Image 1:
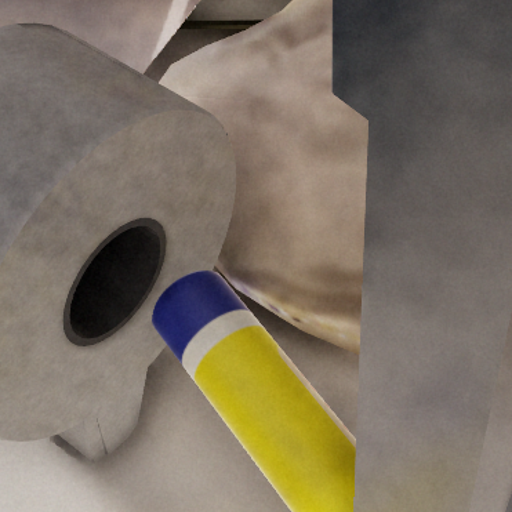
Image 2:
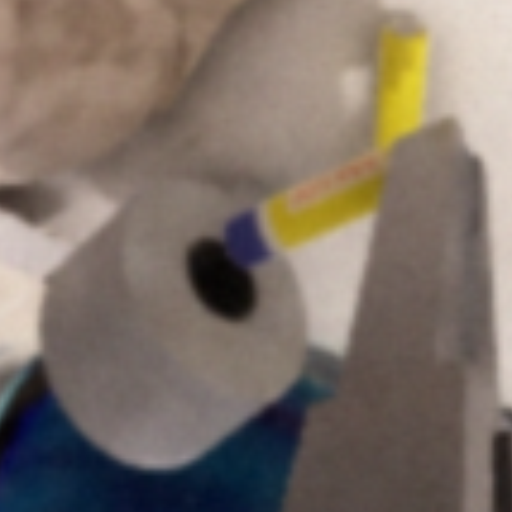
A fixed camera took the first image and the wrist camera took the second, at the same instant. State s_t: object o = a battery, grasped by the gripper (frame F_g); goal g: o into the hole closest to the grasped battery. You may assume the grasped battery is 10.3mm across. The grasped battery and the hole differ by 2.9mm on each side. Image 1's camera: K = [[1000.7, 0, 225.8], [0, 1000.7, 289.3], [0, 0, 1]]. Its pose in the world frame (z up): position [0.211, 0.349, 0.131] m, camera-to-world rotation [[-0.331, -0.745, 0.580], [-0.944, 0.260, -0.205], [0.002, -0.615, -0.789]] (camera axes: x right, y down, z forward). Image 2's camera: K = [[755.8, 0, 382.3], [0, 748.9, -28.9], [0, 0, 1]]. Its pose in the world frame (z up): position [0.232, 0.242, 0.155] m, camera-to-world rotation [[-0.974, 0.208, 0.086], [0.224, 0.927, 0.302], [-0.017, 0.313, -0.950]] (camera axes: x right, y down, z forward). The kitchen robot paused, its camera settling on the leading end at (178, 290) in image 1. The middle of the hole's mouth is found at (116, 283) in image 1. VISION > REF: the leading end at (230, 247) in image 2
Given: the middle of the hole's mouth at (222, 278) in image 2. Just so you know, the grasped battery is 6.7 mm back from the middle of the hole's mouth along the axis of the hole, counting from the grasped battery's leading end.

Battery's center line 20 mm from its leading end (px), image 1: (273, 410)
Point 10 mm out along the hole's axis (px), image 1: (177, 325)
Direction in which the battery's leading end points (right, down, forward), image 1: [-0.55, -0.68, 0.48]
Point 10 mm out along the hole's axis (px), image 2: (257, 249)
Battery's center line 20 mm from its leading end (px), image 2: (321, 205)
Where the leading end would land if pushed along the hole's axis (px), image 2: (207, 266)
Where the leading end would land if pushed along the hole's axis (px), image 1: (138, 263)

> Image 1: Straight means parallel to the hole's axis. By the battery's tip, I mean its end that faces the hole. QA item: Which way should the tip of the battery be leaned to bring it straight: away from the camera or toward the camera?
The tip should be leaned 6° toward the camera.

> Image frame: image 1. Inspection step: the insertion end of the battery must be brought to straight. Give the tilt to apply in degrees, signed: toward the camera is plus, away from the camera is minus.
6°

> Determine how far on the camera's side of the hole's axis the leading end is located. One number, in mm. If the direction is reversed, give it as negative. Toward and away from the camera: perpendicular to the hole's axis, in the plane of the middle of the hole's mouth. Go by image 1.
-1.9

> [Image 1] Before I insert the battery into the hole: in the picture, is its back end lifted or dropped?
Dropped

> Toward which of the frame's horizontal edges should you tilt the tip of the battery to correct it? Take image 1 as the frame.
Toward the bottom edge
